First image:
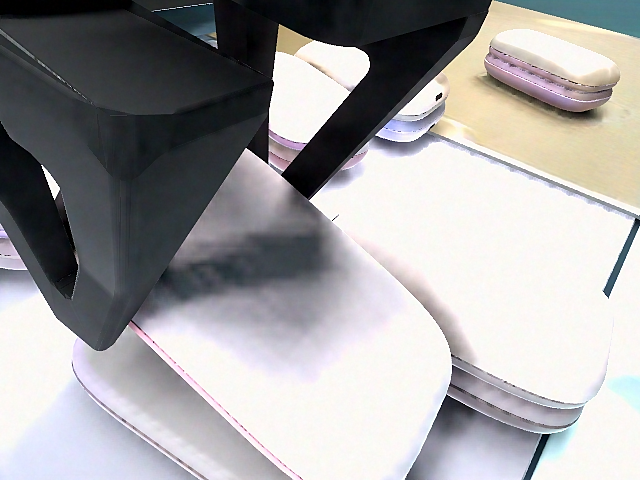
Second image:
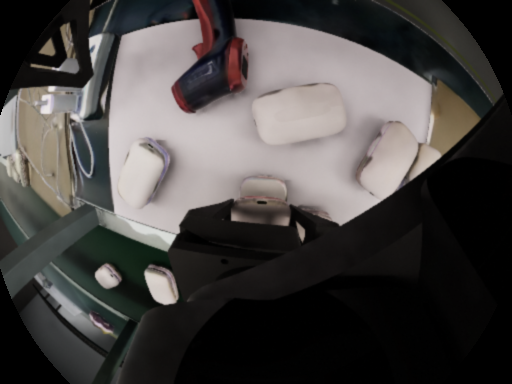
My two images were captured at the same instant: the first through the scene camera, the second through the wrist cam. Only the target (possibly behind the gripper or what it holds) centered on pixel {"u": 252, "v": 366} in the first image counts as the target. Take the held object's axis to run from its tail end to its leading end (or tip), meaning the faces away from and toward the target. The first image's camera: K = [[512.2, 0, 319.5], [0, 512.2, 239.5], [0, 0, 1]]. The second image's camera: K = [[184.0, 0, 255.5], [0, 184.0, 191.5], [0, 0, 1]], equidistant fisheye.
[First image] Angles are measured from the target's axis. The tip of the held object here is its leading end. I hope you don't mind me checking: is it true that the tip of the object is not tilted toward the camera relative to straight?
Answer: Yes

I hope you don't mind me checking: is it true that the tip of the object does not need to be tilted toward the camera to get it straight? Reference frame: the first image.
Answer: No

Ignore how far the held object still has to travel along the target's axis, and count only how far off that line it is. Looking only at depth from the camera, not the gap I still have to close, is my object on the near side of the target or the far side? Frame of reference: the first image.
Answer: It's on the near side.

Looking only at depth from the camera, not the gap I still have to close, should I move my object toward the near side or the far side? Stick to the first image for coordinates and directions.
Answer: Toward the far side.

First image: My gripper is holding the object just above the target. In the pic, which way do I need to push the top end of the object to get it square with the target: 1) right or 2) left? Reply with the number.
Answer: 2
